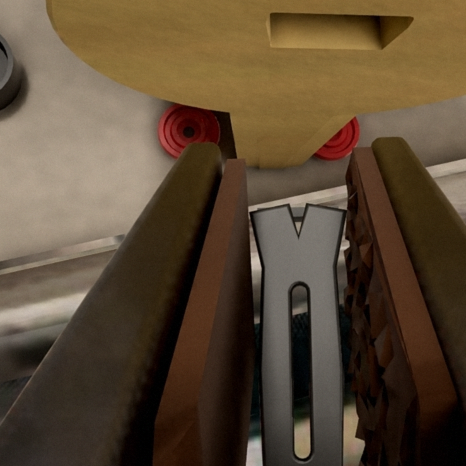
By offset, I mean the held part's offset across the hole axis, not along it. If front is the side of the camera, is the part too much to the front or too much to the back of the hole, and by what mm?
Too much to the back, 2.3 mm.

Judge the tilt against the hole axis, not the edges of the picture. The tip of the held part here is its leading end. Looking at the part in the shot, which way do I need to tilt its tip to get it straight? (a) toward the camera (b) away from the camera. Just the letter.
a

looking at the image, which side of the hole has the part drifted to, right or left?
left

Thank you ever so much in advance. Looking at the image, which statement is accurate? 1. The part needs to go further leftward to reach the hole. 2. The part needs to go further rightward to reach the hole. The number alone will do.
2

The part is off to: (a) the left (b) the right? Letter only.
a
